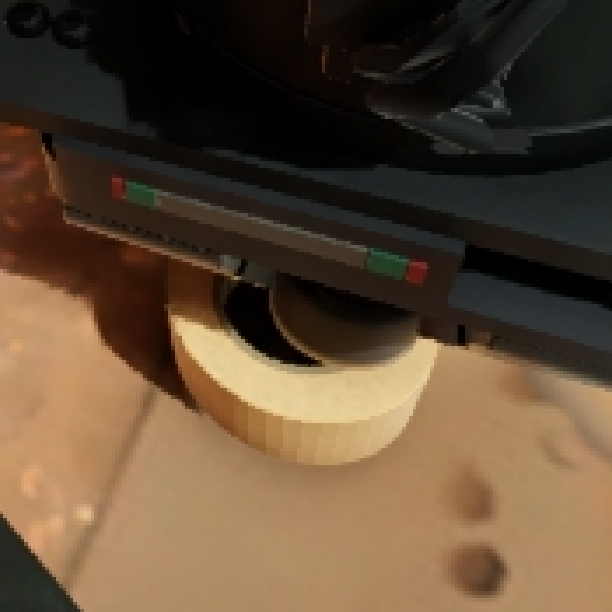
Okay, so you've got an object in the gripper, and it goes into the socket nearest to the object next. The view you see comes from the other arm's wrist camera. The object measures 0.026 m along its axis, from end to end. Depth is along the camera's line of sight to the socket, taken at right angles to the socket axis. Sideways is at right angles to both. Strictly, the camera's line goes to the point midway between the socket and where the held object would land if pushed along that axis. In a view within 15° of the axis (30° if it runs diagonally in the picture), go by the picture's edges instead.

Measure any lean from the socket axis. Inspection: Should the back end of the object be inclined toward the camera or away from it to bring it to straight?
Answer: The back end should be inclined 8° toward the camera.

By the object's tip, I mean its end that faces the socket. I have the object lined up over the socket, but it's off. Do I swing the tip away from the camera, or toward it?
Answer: Away from the camera.

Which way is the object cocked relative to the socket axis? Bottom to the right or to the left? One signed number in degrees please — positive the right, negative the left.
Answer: -1

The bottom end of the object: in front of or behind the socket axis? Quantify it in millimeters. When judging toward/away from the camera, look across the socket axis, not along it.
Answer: In front, 0.1 mm

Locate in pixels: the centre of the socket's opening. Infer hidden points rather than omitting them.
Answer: (294, 303)

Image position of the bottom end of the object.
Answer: (341, 312)

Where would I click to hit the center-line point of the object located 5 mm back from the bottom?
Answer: (344, 301)

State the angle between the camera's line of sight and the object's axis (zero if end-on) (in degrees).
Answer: 25°

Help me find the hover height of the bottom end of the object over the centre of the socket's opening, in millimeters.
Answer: 2.7 mm

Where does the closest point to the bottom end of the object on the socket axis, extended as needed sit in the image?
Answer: (294, 299)

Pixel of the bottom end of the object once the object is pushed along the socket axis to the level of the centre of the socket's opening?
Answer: (340, 316)
